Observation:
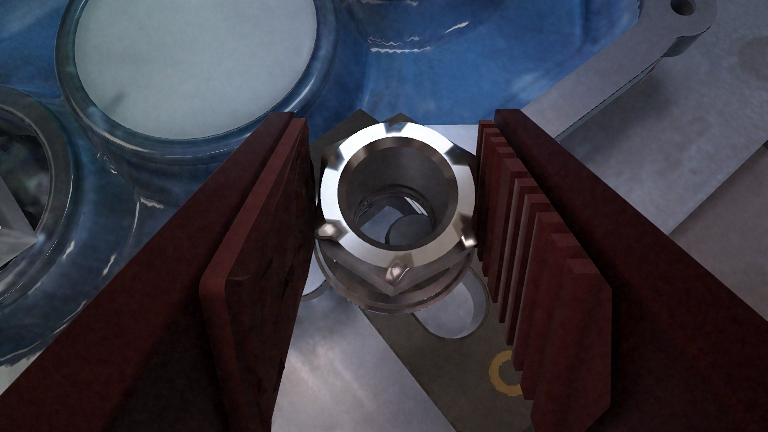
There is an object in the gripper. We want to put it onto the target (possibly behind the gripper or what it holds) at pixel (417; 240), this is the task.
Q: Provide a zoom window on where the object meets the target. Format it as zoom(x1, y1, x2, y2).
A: zoom(300, 60, 560, 320)
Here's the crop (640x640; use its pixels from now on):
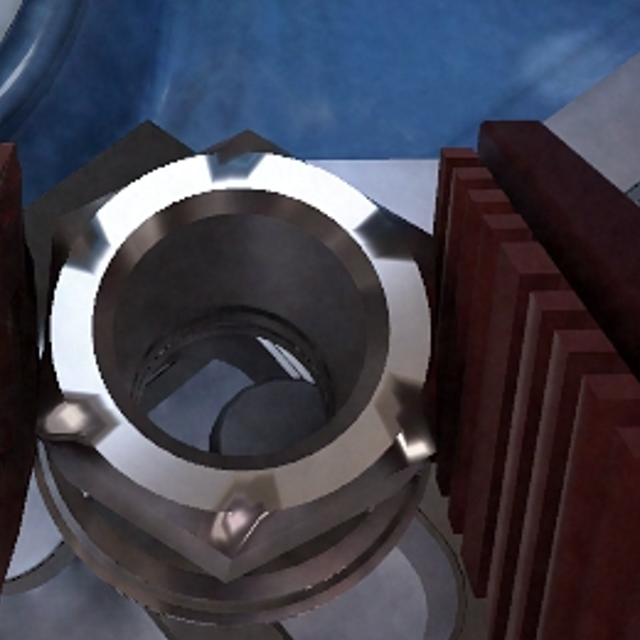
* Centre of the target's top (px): (288, 445)
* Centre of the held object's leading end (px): (231, 423)
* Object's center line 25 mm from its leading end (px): (240, 324)
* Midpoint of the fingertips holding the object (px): (233, 284)
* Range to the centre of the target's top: 10.1 cm
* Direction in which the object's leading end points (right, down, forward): [0.00, 0.27, 0.96]
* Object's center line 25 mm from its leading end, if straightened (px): (235, 318)
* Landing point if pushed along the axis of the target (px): (229, 457)
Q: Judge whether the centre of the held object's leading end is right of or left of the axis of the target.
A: Left
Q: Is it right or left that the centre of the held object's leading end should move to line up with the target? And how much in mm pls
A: Right, 5.4 mm
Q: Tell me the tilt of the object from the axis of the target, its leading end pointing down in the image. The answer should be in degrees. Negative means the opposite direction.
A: -1
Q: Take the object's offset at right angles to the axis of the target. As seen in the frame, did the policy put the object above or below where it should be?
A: Below
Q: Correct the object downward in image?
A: No
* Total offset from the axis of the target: 5.5 mm
